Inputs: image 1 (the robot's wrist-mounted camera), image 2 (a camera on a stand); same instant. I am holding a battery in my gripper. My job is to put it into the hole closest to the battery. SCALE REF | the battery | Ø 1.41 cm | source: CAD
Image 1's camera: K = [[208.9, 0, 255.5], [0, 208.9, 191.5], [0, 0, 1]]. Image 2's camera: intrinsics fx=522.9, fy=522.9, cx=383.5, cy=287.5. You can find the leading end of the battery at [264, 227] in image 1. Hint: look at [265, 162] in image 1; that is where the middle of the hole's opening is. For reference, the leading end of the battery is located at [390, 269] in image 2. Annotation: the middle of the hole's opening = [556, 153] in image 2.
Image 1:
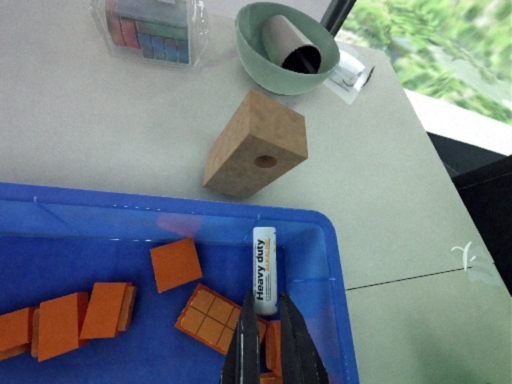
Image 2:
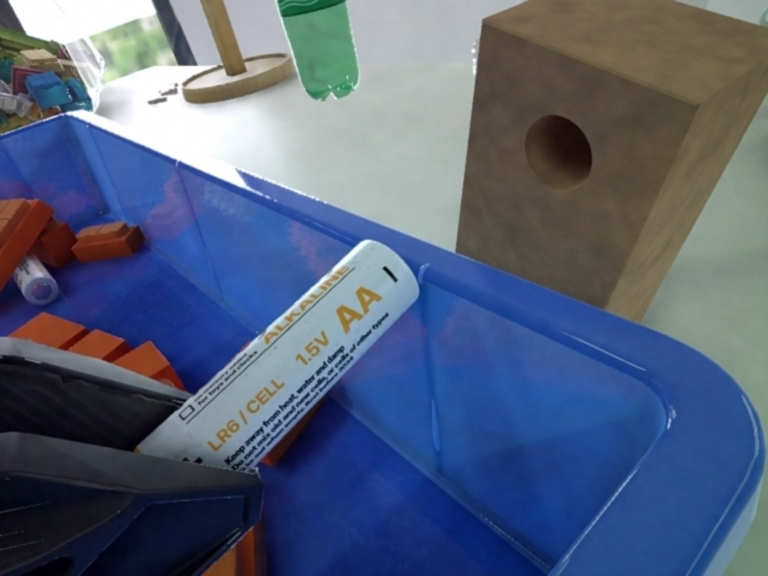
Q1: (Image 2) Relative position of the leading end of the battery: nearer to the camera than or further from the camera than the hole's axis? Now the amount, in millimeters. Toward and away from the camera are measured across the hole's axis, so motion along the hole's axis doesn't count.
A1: 0.9 mm further

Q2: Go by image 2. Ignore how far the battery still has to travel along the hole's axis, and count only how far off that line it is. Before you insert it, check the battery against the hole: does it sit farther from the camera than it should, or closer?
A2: Farther

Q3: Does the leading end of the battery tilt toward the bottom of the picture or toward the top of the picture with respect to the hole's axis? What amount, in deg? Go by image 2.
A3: 11 degrees up

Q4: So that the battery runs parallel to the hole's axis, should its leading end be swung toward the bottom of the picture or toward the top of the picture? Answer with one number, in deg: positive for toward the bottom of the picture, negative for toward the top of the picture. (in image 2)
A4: 11

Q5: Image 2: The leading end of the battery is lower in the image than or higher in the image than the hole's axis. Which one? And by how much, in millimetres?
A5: 1.9 mm lower
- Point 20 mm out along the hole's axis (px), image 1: [265, 186]
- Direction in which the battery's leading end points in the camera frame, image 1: [0.00, -0.97, 0.24]
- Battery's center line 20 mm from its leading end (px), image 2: [310, 346]
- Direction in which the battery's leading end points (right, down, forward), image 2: [0.66, -0.65, 0.38]
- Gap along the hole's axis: 48.5 mm
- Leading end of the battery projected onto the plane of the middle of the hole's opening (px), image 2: [558, 163]
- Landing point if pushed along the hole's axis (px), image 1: [265, 163]

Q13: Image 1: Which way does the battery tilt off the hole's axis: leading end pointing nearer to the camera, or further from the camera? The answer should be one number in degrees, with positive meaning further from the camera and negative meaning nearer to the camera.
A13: -11

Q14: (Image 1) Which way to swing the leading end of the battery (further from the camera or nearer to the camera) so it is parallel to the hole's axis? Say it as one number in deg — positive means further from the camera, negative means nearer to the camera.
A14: 11
